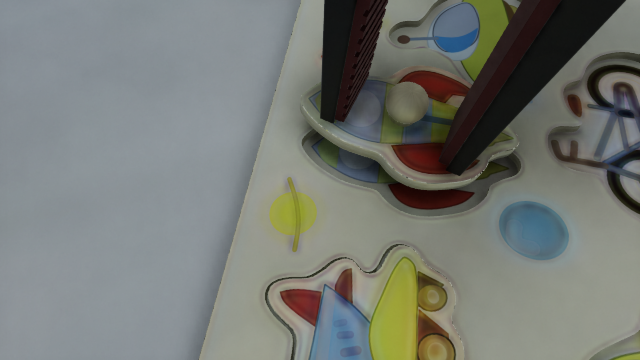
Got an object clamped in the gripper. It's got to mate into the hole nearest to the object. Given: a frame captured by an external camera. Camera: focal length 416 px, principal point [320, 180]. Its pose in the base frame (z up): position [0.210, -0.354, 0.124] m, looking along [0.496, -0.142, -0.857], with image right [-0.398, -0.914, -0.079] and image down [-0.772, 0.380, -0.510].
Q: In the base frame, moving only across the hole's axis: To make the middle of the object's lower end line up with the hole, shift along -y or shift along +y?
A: +y
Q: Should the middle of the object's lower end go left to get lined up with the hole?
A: No
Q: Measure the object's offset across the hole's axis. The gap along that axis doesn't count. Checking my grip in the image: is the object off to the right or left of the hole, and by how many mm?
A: Left, 1.8 mm
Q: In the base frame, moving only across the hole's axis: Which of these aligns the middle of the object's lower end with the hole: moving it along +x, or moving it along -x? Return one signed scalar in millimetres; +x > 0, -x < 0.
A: -5.6
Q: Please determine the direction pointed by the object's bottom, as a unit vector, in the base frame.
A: [0.11, 0.12, -0.99]
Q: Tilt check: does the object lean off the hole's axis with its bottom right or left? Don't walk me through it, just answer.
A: Left
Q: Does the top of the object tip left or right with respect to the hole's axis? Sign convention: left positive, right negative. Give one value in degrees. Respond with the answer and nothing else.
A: -9
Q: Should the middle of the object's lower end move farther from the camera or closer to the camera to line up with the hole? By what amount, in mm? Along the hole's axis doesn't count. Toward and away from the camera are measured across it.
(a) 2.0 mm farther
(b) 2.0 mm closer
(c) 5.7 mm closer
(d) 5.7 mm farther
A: c
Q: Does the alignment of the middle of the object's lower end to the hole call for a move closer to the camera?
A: Yes
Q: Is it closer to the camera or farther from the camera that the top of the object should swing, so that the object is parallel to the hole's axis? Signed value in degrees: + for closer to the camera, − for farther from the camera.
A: -1
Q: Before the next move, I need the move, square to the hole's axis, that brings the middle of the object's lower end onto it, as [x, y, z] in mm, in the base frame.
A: [-5.6, 2.0, 0.0]
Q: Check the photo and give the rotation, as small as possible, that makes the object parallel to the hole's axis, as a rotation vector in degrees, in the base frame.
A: [-7, 6, 0]
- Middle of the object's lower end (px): [408, 124]
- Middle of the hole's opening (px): [409, 150]
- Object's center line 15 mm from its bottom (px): [421, 95]
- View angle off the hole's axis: 35°
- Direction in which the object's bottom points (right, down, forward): [-0.07, 0.47, 0.88]
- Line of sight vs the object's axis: 39°
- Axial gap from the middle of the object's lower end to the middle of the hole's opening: 6.3 mm
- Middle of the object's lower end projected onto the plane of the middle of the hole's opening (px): [406, 135]
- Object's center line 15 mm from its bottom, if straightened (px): [413, 93]
